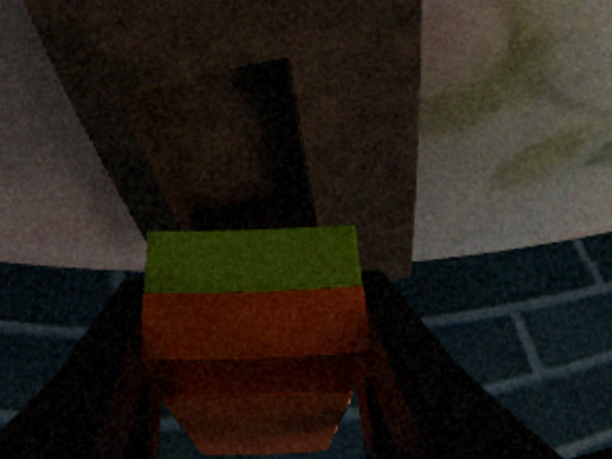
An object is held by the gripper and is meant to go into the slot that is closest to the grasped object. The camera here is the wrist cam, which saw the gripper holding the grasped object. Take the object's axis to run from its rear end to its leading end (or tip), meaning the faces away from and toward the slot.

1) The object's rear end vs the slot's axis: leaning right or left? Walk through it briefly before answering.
Leading end at x=256, y=305
20 mm back along its center line: x=260, y=406
If it were straight, that would be at x=273, y=403
The difference has a component of 13.5 px left
At about 5.92 px/mm, that's 13.5 / 5.92 = 2.3 mm
Its rear end leans asin(2.3 / 20) = 7° that way, so its leading end points right
=> Left
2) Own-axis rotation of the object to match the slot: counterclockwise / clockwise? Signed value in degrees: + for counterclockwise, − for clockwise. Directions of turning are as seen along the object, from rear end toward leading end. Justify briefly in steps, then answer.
Across its leading end, its midline runs from x=173, y=305 to x=339, y=300
Matched to the slot, that would run from x=175, y=309 to x=339, y=296
So it's rolled about 7° clockwise
=> +7
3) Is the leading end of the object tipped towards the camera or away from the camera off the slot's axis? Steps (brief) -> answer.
If it were straight, the object would be seen about 65° from end-on
It's seen about 69° from end-on
Its rear end leans 69 - 65 = 4° away from the camera, so its leading end points towards the camera
=> Towards
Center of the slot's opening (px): x=233, y=176
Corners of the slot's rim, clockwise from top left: x=116, y=90, x=289, y=56, x=319, y=234, x=194, y=258
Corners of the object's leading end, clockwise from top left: x=146, y=230, x=355, y=223, x=328, y=348, x=191, y=353
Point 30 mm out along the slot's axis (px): x=253, y=303
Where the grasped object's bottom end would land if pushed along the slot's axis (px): x=236, y=180
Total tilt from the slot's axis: 7°
